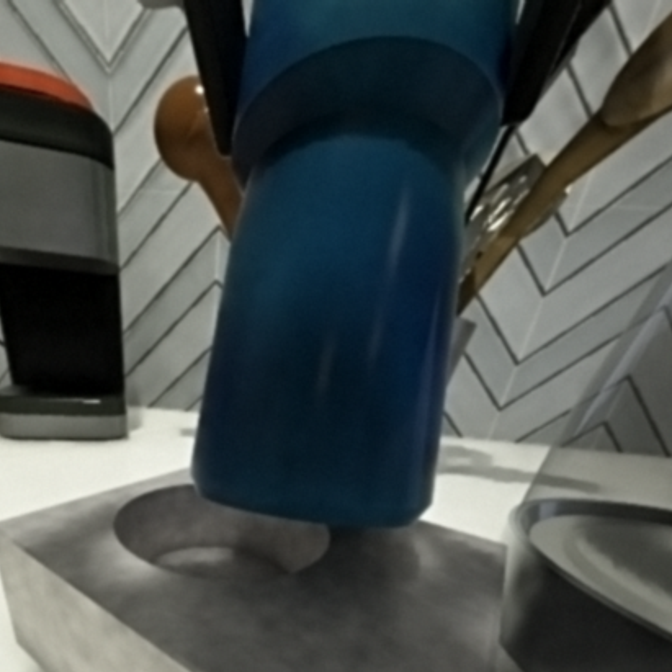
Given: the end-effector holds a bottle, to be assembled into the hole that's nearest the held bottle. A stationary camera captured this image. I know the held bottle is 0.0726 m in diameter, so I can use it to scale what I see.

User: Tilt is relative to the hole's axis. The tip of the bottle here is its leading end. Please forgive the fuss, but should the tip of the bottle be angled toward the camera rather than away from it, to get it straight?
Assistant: No
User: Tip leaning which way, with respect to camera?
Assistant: Toward the camera.
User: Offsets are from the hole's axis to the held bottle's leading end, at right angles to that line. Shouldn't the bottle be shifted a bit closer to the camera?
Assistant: No
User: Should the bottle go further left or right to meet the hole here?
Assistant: left
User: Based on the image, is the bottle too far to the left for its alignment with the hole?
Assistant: No
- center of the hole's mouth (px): [222, 519]
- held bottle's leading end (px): [300, 501]
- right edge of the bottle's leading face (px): [410, 515]
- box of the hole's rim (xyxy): [113, 483, 329, 580]
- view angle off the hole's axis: 65 degrees
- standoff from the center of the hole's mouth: 1.1 cm
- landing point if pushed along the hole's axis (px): [295, 532]
